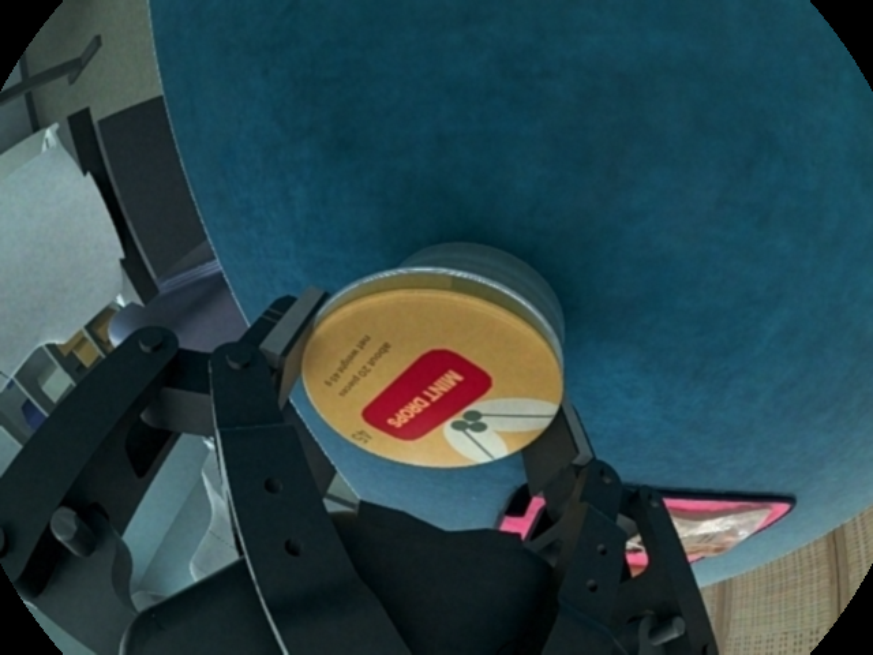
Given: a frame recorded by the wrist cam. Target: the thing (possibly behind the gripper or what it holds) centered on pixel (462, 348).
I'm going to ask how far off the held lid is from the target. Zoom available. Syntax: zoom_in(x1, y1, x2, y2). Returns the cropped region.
zoom_in(160, 130, 670, 640)
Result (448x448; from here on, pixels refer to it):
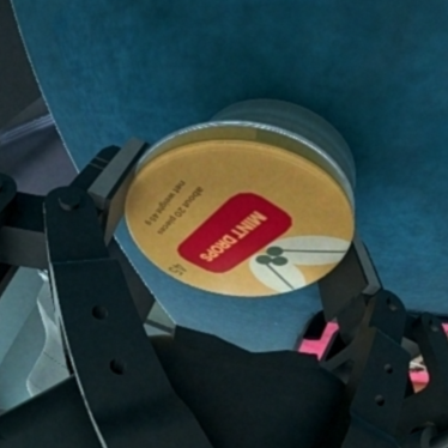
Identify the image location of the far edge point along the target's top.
(247, 236)
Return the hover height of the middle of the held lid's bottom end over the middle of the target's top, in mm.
26.8
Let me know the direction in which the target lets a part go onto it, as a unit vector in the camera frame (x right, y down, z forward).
[0.30, -0.65, 0.69]
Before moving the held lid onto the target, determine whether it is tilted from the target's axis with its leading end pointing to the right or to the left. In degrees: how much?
12° left
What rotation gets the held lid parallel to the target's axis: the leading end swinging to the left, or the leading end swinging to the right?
Right
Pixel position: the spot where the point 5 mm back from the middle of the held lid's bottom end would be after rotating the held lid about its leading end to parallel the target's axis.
(234, 233)
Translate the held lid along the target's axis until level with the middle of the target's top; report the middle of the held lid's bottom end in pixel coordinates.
(259, 170)
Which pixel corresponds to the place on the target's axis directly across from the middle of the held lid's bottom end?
(247, 242)
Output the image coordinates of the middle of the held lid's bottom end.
(238, 221)
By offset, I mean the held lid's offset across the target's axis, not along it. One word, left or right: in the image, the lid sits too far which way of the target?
left
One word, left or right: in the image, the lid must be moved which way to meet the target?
right
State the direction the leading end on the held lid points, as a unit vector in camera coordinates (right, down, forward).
[0.08, -0.62, 0.78]
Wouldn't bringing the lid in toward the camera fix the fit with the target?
No
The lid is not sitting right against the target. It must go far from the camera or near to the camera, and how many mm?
Far from the camera, by 10.2 mm.
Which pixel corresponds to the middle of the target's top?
(266, 191)
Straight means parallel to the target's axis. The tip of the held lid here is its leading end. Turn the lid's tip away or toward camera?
toward
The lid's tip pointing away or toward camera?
away
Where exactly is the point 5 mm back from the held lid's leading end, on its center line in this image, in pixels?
(237, 232)
